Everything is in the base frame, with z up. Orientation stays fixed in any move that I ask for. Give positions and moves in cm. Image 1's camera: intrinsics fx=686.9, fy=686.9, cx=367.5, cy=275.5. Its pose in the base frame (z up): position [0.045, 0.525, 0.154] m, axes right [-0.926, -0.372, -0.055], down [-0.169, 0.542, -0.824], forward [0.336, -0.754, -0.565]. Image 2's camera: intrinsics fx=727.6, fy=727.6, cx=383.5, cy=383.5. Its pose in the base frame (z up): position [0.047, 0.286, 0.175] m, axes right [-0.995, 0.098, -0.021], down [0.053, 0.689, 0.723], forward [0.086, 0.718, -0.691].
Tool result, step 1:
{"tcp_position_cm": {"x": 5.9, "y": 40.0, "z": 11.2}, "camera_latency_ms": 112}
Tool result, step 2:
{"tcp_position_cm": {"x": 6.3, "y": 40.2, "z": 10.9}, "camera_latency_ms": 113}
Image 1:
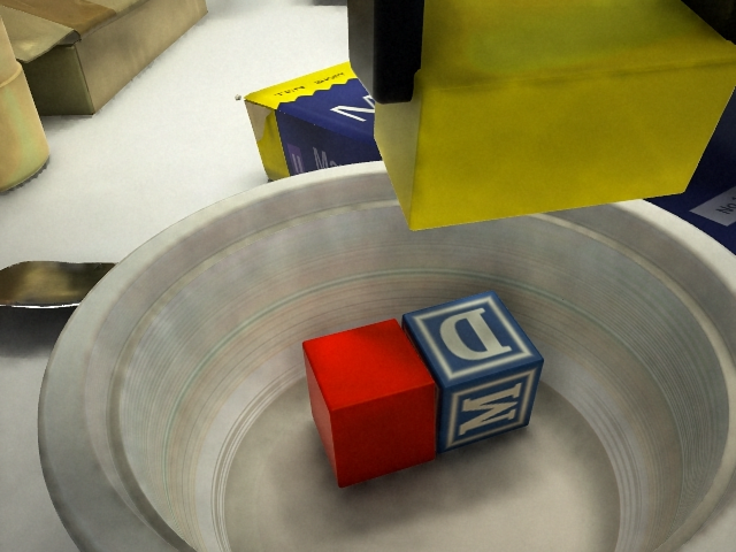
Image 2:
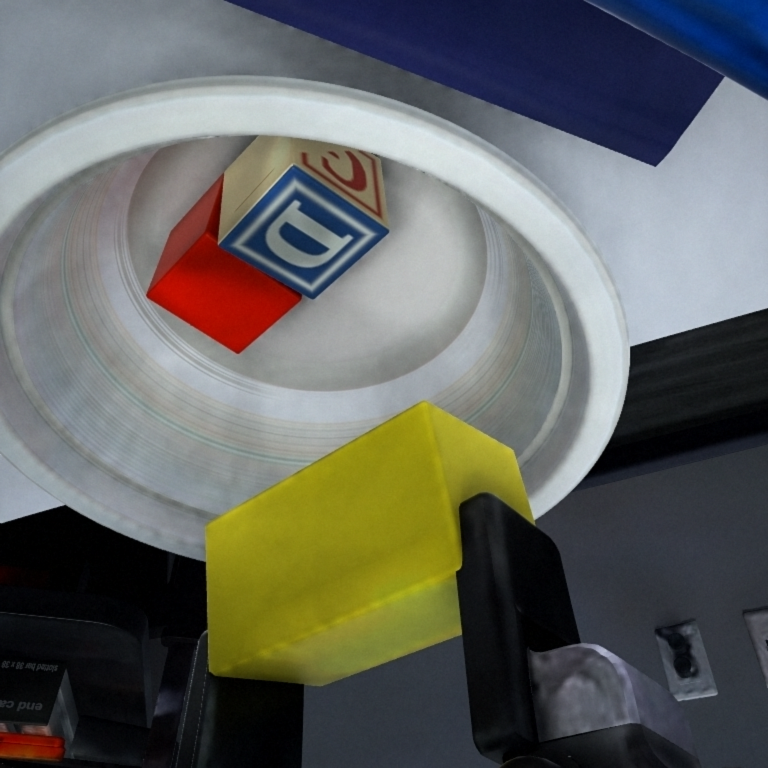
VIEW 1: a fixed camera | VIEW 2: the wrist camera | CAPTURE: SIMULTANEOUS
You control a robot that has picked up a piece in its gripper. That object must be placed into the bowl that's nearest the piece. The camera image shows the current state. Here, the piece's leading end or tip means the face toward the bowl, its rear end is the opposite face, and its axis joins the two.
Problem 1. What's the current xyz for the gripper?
{"x": 6.3, "y": 40.2, "z": 10.9}
